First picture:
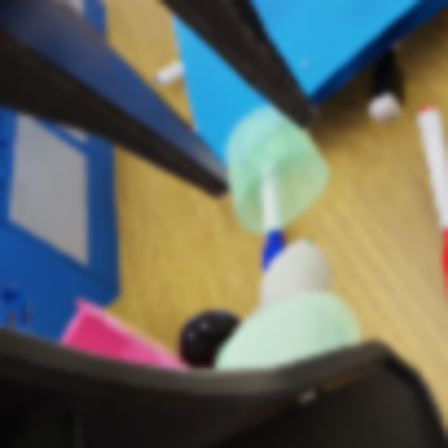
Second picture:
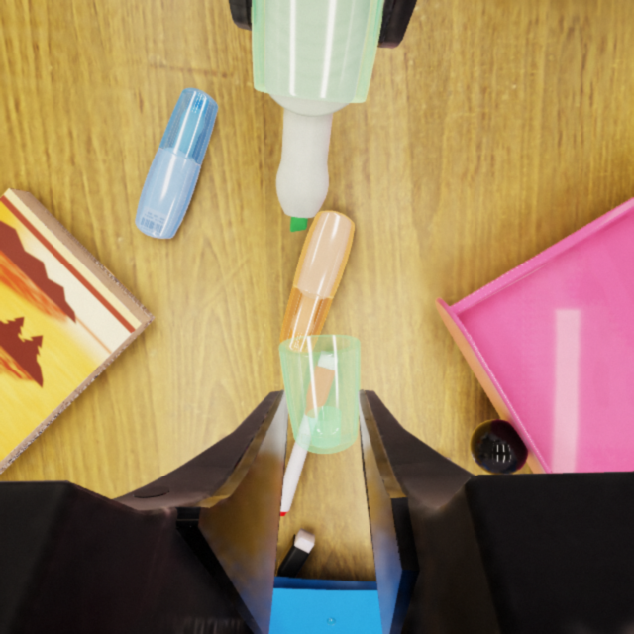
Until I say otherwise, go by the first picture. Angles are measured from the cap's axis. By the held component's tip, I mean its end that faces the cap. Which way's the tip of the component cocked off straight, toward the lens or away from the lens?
Away
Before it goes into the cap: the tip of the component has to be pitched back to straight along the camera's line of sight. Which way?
Toward the lens
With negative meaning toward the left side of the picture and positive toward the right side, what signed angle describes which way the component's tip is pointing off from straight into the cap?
+14°
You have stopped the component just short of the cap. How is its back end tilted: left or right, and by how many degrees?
Left, 14°
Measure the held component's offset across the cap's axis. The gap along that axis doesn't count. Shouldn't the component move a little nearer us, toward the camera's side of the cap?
No
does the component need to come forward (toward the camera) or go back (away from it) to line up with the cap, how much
back, 8.9 mm
